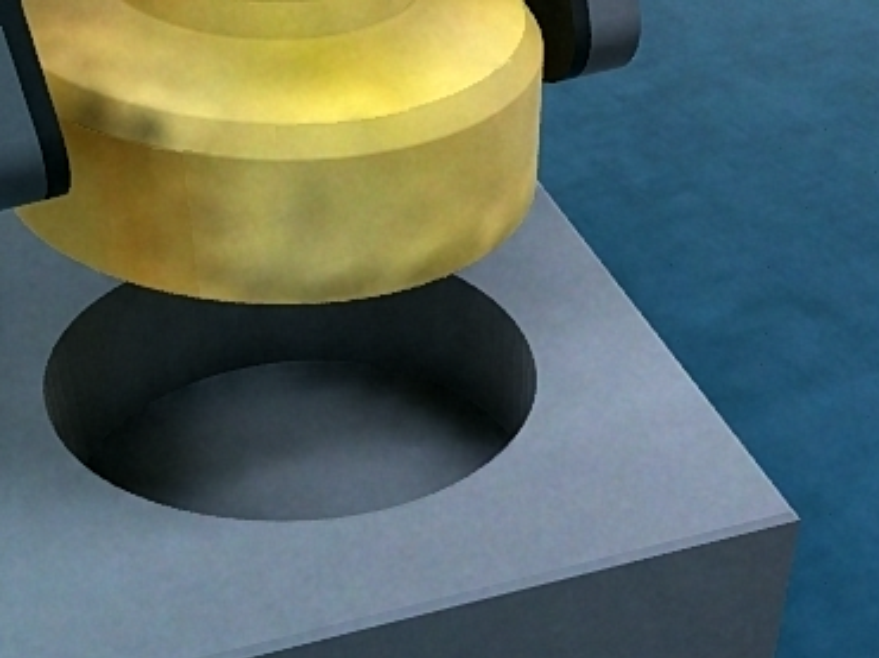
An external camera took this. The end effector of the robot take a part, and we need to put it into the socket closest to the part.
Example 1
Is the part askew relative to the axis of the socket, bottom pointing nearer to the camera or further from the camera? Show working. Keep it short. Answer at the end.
If it were straight, the part would be seen about 62° from end-on
It's seen about 59° from end-on
Its top leans 62 - 59 = 3° nearer to the camera, so its bottom points further from the camera
So: Further
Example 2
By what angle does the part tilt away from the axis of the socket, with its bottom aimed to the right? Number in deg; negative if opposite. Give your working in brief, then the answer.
Bottom at (280, 165)
10 mm back along its center line: (273, 51)
If it were straight, that would be at (269, 48)
The difference has a component of 3.4 px to the right
At about 13.42 px/mm, that's 3.4 / 13.42 = 0.3 mm
Its top leans asin(0.3 / 10) = 2° that way, so its bottom points to the left
So: -2
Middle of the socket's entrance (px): (300, 366)
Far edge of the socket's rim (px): (288, 241)
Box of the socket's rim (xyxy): [44, 241, 535, 521]
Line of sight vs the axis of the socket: 55°
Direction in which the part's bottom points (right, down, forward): [-0.16, 0.70, 0.69]
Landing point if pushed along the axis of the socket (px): (299, 368)
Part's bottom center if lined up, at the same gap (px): (281, 164)
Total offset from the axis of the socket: 0.3 mm
